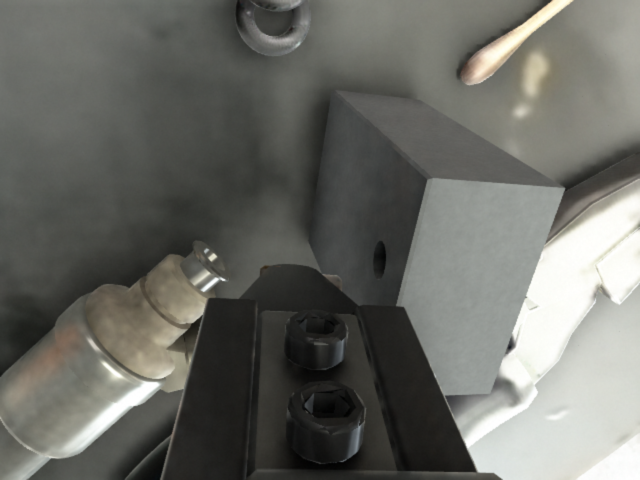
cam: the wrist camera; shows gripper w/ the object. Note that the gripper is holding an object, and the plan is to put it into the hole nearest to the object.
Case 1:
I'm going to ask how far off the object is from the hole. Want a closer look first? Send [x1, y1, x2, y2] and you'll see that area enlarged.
[300, 220, 440, 360]
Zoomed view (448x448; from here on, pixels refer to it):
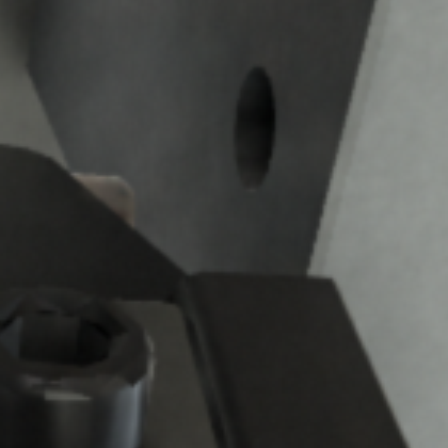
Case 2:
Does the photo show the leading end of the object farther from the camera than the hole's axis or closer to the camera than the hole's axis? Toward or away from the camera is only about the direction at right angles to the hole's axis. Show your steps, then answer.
Leading end at (133, 217), hole at (254, 128)
Gap along the axis ≈ 2.8 mm
Pushed straight in, it lands at (185, 218)
Its miss has a component of 66.6 px farther from the camera
Scale that way ≈ 6.98 px/mm
Offset = 66.6 / 6.98 = 9.5 mm
=> Farther
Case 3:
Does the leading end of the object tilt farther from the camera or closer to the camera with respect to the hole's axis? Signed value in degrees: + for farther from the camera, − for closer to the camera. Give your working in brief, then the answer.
If it were straight, the object would be seen about 73° from end-on
It's seen about 84° from end-on
Its back end leans 84 - 73 = 11° farther from the camera, so its leading end points closer to the camera
=> -11
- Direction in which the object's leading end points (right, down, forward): [1.00, 0.04, 0.05]
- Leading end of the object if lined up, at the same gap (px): (196, 126)
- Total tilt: 12°
